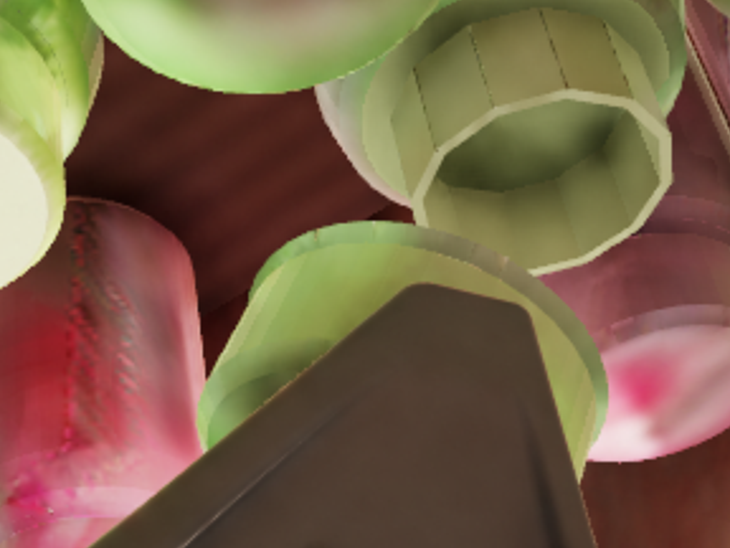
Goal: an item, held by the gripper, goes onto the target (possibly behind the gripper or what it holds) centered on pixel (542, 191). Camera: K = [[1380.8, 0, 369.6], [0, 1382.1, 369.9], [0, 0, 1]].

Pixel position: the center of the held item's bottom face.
(422, 367)
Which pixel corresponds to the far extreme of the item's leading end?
(447, 487)
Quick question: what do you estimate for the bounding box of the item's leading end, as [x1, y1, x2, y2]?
[247, 222, 609, 490]
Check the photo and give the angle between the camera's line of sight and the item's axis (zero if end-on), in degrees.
50°
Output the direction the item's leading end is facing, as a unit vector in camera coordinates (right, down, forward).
[0.32, -0.71, 0.63]
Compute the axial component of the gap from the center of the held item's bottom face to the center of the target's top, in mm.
26 mm
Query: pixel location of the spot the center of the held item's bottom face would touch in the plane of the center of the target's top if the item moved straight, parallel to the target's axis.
(380, 185)
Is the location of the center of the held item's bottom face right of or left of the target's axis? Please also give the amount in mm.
Left, 18 mm
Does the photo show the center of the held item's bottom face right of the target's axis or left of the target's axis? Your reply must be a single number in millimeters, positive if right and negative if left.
-18
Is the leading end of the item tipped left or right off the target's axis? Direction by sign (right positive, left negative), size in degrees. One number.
25
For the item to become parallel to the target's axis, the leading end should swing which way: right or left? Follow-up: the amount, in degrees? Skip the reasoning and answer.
Left, 25°
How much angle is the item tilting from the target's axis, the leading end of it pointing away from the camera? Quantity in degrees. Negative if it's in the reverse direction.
13
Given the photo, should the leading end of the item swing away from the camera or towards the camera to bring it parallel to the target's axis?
Towards
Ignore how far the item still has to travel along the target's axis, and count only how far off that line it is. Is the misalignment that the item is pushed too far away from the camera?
No
